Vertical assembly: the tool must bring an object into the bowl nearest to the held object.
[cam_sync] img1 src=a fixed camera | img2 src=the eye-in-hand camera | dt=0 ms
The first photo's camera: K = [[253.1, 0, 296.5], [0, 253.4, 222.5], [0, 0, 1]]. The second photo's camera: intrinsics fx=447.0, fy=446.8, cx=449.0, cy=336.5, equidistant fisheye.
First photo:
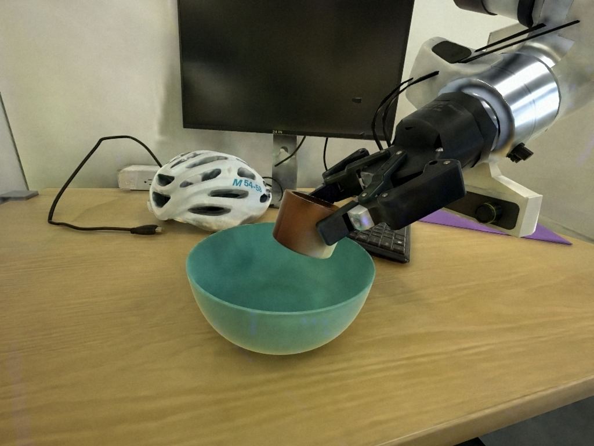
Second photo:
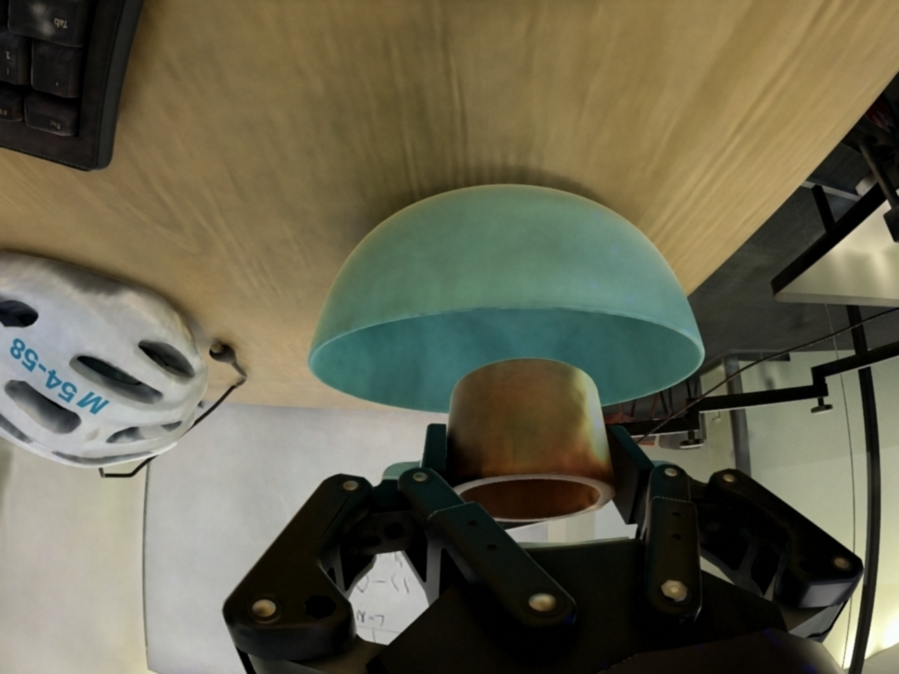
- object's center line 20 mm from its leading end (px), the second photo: [525, 441]
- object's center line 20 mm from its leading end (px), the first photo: [308, 225]
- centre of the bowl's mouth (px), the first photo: [282, 252]
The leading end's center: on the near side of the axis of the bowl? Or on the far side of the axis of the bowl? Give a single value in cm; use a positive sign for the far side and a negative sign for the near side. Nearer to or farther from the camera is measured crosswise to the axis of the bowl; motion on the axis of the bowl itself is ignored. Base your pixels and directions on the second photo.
-1.50
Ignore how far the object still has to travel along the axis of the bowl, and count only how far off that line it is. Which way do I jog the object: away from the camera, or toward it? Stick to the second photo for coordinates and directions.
away
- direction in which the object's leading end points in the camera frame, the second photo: [0.06, -0.80, 0.60]
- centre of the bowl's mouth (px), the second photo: [507, 382]
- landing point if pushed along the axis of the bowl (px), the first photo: [300, 253]
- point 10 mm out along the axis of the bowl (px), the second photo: [507, 404]
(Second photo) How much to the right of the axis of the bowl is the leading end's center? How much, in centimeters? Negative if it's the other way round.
0.70
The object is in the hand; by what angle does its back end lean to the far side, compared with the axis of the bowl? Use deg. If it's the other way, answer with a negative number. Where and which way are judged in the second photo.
-18.1
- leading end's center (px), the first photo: [301, 245]
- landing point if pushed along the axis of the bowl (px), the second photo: [523, 373]
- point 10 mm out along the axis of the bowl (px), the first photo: [283, 243]
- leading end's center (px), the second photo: [524, 396]
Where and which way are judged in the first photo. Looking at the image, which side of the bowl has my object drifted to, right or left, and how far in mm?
Right, 16.6 mm
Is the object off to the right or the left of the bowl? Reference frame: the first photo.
It's off to the right.
